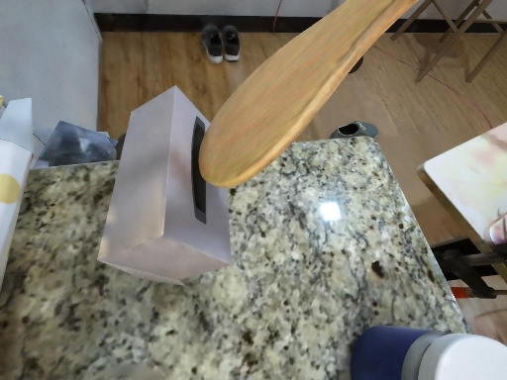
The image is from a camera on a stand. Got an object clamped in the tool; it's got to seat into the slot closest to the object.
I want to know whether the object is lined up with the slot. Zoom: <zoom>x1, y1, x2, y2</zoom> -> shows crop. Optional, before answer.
<zoom>130, 0, 400, 270</zoom>
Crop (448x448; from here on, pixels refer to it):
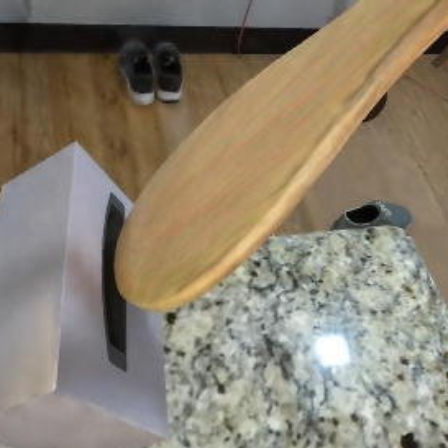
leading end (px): (118, 269)
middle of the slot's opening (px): (114, 268)
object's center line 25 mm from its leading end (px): (165, 229)
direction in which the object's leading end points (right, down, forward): [-0.72, 0.46, 0.53]
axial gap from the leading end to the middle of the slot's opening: 2.1 mm
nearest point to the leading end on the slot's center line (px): (118, 265)
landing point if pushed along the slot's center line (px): (113, 271)
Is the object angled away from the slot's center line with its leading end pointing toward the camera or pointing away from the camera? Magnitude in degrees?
10.9 degrees away
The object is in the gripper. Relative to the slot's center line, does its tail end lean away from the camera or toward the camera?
toward
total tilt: 16.4 degrees
